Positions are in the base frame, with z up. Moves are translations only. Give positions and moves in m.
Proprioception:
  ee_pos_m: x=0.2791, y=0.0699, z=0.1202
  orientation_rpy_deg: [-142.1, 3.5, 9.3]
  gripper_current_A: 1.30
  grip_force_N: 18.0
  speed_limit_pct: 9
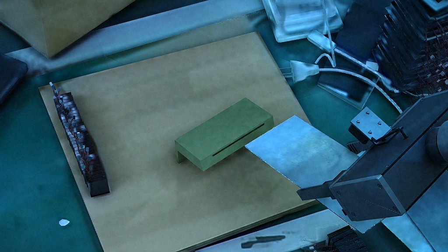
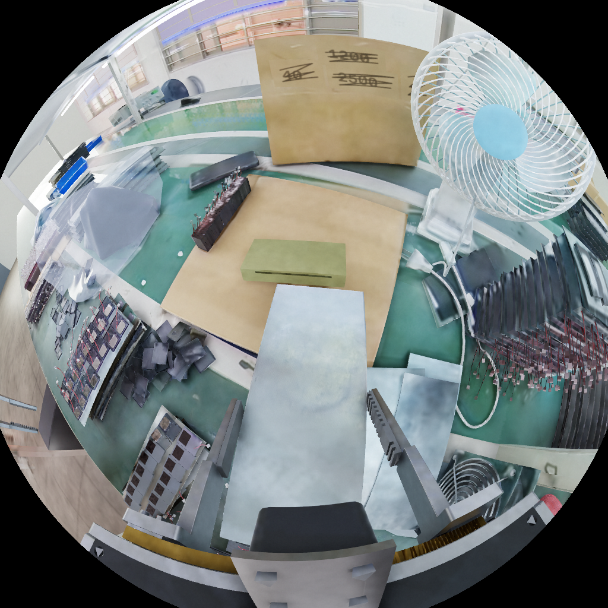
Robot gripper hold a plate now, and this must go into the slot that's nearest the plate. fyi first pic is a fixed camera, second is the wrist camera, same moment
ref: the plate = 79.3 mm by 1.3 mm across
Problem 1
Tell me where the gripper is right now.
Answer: x=0.2791, y=0.0699, z=0.1202
